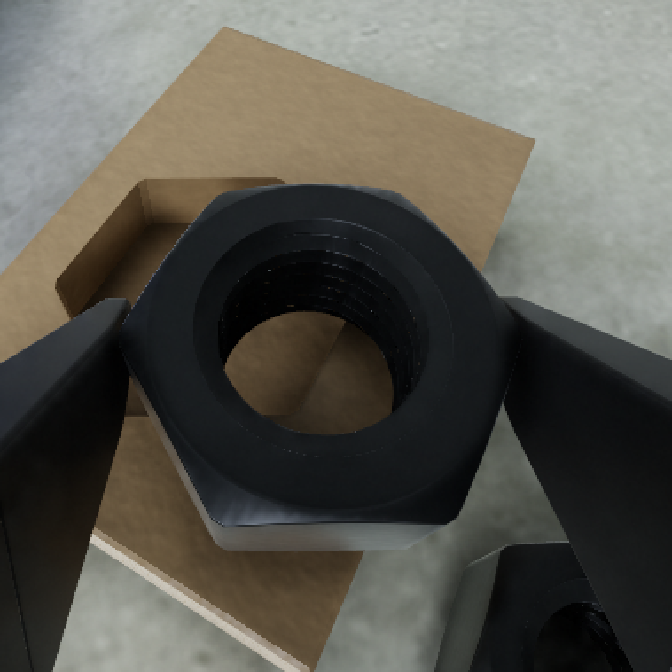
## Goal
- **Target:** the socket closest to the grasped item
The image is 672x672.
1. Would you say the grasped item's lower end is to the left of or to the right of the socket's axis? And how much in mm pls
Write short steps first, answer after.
Leading end at (304, 392), socket at (209, 283)
Gap along the axis ≈ 1.7 mm
Pushed straight in, it lands at (303, 396)
Its miss has a component of 99.6 px right
Scale that way ≈ 5.04 px/mm
Offset = 99.6 / 5.04 = 19.8 mm
Answer: 19.8 mm right
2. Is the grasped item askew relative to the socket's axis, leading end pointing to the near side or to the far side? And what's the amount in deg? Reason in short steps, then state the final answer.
Leading end at (304, 392)
20 mm back along its center line: (315, 350)
If it were straight, that would be at (315, 347)
The difference has a component of 3.4 px to the near side
At about 5.75 px/mm, that's 3.4 / 5.75 = 0.6 mm
Its top leans asin(0.6 / 20) = 2° that way, so its leading end points to the far side
Answer: 2° to the far side
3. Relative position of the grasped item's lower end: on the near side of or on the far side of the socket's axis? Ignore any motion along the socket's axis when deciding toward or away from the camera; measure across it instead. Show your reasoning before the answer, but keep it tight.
Leading end at (304, 392), socket at (209, 283)
Gap along the axis ≈ 1.7 mm
Pushed straight in, it lands at (303, 396)
Its miss has a component of 107.3 px to the near side
Scale that way ≈ 4.58 px/mm
Offset = 107.3 / 4.58 = 23.4 mm
Answer: near side
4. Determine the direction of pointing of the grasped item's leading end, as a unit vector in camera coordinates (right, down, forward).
[0.00, 0.53, 0.85]
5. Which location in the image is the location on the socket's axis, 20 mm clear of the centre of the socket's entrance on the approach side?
(205, 227)
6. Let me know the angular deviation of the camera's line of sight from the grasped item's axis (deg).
20
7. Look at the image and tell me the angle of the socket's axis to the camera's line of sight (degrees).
30
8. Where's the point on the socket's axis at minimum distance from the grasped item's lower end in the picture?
(209, 279)
